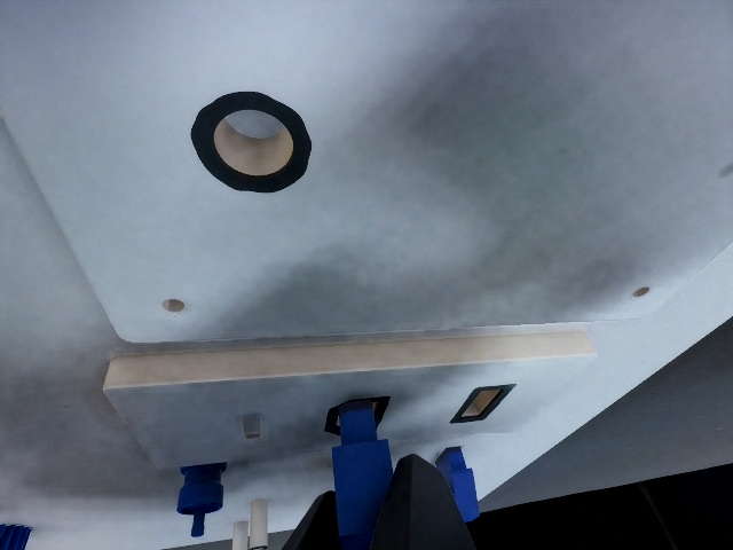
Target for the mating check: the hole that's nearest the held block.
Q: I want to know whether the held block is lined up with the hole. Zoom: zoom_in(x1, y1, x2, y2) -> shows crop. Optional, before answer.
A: zoom_in(190, 260, 480, 550)
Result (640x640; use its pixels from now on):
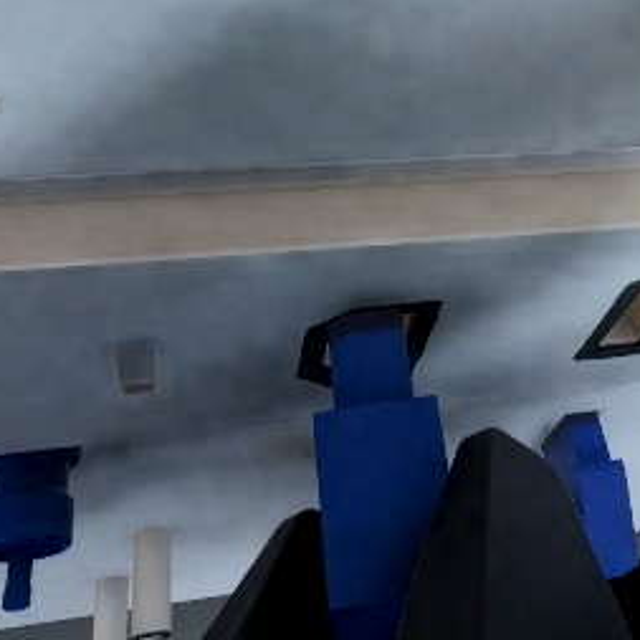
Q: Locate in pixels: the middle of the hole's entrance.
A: [365, 348]
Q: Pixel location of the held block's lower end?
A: [365, 344]
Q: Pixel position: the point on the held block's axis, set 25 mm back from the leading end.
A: [397, 599]
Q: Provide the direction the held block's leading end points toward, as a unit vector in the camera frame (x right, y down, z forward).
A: [-0.14, -0.73, 0.67]
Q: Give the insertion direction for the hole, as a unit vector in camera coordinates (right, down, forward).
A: [-0.16, -0.74, 0.65]
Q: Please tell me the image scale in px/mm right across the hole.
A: 8.1
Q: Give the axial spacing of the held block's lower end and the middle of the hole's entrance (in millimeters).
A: 3.0 mm
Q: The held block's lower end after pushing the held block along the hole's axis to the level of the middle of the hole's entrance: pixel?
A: [362, 319]
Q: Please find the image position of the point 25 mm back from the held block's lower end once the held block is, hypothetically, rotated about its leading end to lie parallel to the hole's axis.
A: [402, 599]
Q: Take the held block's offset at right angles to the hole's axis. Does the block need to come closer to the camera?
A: No.
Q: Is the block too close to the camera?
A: Yes.
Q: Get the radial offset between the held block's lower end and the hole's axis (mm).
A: 8.8 mm
